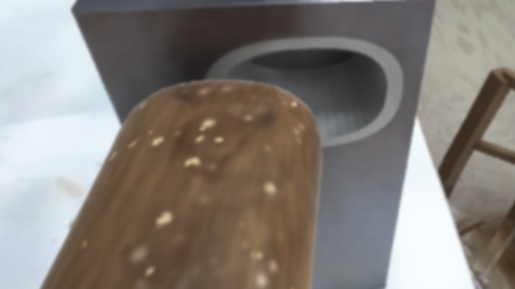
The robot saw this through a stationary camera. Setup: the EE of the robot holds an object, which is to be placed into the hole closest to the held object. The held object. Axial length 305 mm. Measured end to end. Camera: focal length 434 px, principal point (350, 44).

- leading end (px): (233, 119)
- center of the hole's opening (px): (306, 98)
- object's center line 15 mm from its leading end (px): (213, 189)
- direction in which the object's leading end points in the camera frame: [-0.04, -0.53, 0.85]
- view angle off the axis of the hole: 45 degrees
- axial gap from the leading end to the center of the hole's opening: 6.5 mm
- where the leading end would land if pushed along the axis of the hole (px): (236, 93)
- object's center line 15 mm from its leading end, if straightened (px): (225, 195)
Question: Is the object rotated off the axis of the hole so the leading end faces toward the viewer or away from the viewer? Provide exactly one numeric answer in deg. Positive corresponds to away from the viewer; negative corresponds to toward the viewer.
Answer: +5
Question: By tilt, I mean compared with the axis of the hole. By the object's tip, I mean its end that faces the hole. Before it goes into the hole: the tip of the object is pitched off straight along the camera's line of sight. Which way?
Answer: Away from the lens
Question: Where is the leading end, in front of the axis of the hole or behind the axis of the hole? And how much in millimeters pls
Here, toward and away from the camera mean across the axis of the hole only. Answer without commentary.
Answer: in front, 1.4 mm
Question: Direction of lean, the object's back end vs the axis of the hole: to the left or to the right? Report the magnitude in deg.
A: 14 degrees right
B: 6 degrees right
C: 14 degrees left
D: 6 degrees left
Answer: D
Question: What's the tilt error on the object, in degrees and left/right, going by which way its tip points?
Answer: 6° right
